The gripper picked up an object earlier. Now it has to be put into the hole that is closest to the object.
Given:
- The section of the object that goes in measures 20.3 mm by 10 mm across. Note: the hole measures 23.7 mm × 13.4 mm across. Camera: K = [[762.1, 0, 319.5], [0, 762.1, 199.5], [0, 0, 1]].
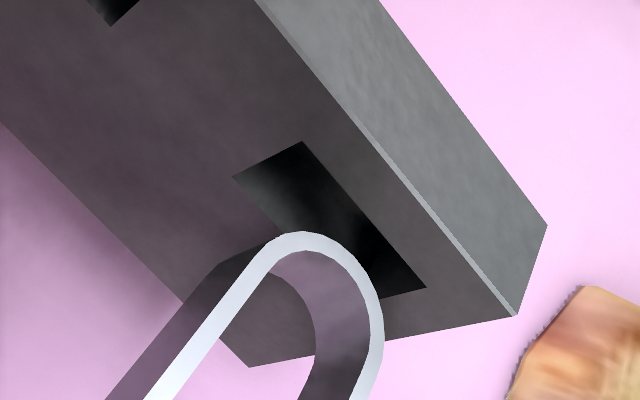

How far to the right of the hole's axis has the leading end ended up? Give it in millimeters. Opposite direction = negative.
2.1
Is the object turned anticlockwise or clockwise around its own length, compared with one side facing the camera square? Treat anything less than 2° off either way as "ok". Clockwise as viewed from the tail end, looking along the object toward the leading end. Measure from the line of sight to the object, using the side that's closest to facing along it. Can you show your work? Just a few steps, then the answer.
Across its leading end, its midline runs from [298, 236] to [354, 295]
Square to the camera, that would run from [290, 243] to [364, 289]
So it's rolled about 25° clockwise
Final answer: Clockwise
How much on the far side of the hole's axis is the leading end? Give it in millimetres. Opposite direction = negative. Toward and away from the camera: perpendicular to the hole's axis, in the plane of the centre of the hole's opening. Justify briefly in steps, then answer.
Leading end at [327, 266], hole at [328, 231]
Gap along the axis ≈ 2.5 mm
Pushed straight in, it lands at [335, 252]
Its miss has a component of 14.0 px further from the camera
Scale that way ≈ 5.01 px/mm
Offset = 14.0 / 5.01 = 2.8 mm
Final answer: 2.8
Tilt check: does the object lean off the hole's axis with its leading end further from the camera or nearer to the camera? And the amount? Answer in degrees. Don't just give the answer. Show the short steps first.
Leading end at [327, 266]
10 mm back along its center line: [289, 328]
If it were straight, that would be at [290, 328]
The difference has a component of 0.5 px further from the camera
At about 4.57 px/mm, that's 0.5 / 4.57 = 0.1 mm
Its tail end leans asin(0.1 / 10) = 1° that way, so its leading end points nearer to the camera
Final answer: 1° nearer
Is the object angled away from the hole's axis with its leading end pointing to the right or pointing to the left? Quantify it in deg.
1° right
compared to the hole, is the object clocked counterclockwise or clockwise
counterclockwise
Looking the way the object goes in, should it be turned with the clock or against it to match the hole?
With it
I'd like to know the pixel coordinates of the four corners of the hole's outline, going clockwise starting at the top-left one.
[231, 176], [302, 140], [427, 287], [350, 306]
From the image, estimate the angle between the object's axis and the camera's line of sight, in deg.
55
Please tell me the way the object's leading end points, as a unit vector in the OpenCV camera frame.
[0.43, -0.64, 0.63]
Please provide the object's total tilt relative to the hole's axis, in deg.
1
